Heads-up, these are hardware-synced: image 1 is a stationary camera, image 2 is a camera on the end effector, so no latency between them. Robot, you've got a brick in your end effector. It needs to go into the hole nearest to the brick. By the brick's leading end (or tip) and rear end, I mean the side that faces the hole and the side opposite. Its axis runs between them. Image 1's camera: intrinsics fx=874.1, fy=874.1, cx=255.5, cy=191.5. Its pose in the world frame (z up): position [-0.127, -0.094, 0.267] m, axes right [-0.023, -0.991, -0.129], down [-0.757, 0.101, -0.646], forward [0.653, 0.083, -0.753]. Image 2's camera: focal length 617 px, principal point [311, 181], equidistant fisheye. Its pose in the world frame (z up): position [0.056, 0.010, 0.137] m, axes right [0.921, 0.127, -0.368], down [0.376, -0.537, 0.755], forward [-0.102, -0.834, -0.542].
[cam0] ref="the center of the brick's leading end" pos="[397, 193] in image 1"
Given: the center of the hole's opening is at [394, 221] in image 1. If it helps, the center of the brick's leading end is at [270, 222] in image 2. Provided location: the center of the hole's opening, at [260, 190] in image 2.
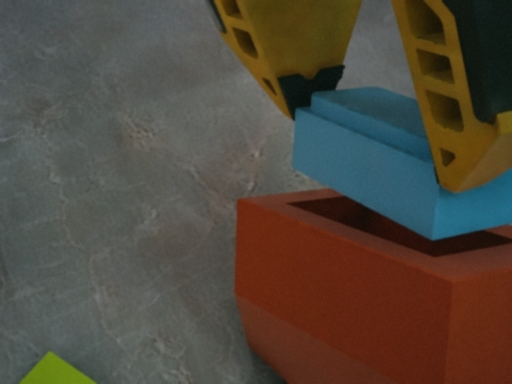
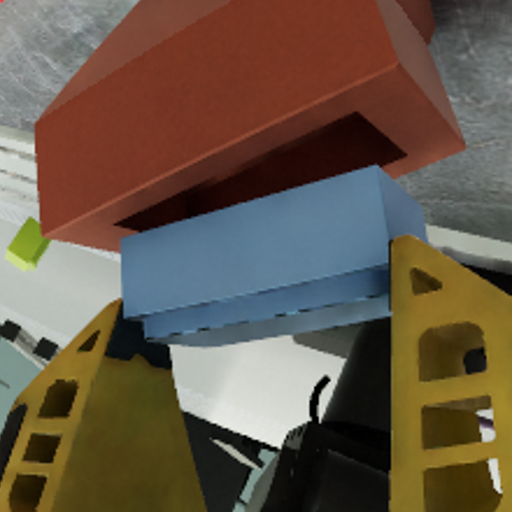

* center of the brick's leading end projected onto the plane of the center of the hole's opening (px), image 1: [395, 220]
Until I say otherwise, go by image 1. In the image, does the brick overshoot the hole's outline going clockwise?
Yes.
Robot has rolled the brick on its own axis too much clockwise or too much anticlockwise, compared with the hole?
clockwise
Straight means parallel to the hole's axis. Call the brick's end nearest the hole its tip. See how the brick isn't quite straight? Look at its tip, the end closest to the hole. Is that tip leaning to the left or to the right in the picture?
Left
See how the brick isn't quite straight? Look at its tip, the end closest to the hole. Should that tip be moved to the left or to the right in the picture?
Right
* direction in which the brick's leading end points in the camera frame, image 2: [-0.12, -0.92, 0.37]
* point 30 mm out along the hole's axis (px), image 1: [402, 118]
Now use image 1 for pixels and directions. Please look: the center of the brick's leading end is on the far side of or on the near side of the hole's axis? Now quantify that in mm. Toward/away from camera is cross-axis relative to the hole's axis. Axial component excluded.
far side, 0.6 mm
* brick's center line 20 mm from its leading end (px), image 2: [279, 308]
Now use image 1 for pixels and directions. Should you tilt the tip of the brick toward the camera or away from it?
toward
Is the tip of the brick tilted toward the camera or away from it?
away
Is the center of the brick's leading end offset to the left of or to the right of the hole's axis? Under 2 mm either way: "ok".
ok
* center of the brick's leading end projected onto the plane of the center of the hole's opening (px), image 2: [262, 190]
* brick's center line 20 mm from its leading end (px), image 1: [405, 126]
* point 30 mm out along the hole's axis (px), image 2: [289, 314]
